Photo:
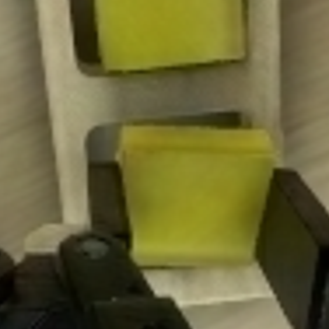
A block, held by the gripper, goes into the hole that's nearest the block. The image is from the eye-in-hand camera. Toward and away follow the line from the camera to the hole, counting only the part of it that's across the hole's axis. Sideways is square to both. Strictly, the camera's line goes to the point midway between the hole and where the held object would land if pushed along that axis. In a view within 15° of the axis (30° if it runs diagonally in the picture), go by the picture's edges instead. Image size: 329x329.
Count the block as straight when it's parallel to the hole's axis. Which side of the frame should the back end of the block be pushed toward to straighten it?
Right

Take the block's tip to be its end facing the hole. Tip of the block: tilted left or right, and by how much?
Right by 6°

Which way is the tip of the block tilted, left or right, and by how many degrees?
Right, 6 degrees

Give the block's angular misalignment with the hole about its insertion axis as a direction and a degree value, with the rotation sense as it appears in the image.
clockwise 9 deg

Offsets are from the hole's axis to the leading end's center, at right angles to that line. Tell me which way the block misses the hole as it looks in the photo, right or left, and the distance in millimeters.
Right, 4 millimeters

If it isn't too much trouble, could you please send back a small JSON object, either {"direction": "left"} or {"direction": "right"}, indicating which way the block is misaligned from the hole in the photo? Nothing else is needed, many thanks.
{"direction": "right"}

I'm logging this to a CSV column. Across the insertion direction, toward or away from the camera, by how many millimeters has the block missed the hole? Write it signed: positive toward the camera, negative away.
5

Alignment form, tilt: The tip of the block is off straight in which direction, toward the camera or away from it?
The tip is off straight by 13° toward the camera.

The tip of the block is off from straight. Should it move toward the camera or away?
away
